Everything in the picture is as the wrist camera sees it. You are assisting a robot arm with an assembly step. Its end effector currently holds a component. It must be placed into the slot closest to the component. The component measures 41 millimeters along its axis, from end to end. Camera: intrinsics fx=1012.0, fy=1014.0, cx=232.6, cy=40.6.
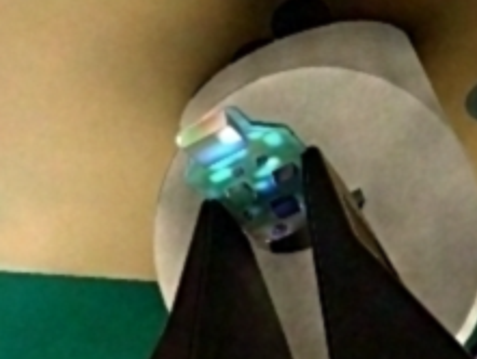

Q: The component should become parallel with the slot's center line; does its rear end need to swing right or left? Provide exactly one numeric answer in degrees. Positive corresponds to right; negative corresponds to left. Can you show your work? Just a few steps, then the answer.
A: Leading end at (308, 224)
30 mm back along its center line: (232, 151)
If it were straight, that would be at (271, 201)
The difference has a component of 41.8 px left
At about 5.72 px/mm, that's 41.8 / 5.72 = 7.3 mm
Its rear end leans asin(7.3 / 30) = 14° that way, so its leading end points right
Answer: +14
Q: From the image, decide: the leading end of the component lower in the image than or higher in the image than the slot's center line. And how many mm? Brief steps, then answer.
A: Leading end at (308, 224), slot at (312, 227)
Gap along the axis ≈ 19.9 mm
Pushed straight in, it lands at (327, 236)
Its miss has a component of 9.3 px toward the bottom of the picture
Scale that way ≈ 4.78 px/mm
Offset = 9.3 / 4.78 = 1.9 mm
Answer: 1.9 mm lower
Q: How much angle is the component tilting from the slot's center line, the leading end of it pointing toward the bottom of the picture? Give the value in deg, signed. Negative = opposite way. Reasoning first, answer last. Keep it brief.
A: Leading end at (308, 224)
30 mm back along its center line: (232, 151)
If it were straight, that would be at (271, 201)
The difference has a component of 53.9 px toward the top of the picture
At about 5.88 px/mm, that's 53.9 / 5.88 = 9.2 mm
Its rear end leans asin(9.2 / 30) = 18° that way, so its leading end points toward the bottom of the picture
Answer: +18
